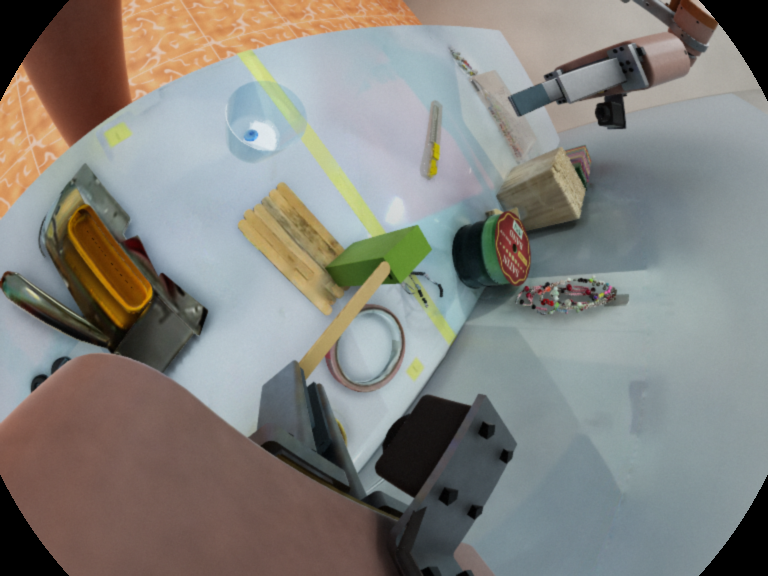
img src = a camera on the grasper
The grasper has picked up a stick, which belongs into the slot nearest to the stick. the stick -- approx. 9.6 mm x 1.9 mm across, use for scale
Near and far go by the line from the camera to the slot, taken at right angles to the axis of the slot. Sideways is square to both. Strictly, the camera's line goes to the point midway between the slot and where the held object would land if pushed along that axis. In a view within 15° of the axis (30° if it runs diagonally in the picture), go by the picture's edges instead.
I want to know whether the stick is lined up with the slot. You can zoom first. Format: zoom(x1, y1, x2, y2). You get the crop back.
zoom(310, 230, 410, 330)
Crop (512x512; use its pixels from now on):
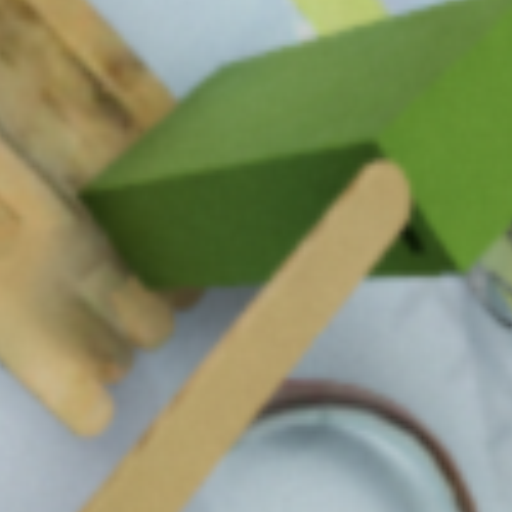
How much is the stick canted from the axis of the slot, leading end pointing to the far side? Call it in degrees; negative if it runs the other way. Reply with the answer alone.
5
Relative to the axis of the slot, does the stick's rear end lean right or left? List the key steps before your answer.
Leading end at [400, 178]
50 mm back along its center line: [165, 468]
If it were straight, that would be at [125, 450]
The difference has a component of 40.6 px right
At about 9.15 px/mm, that's 40.6 / 9.15 = 4.4 mm
Its rear end leans asin(4.4 / 50) = 5° that way, so its leading end points left
Answer: right
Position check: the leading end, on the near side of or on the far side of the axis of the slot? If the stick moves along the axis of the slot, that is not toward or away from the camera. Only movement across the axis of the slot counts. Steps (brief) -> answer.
Leading end at [400, 178], slot at [399, 221]
Gap along the axis ≈ 0.7 mm
Pushed straight in, it lands at [403, 174]
Its miss has a component of 35.7 px to the near side
Scale that way ≈ 4.04 px/mm
Offset = 35.7 / 4.04 = 8.8 mm
Answer: near side
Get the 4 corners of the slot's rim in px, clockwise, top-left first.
[370, 189], [385, 187], [429, 253], [413, 254]
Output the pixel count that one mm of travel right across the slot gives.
7.7
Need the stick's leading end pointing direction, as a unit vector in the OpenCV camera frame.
[0.51, -0.67, 0.54]
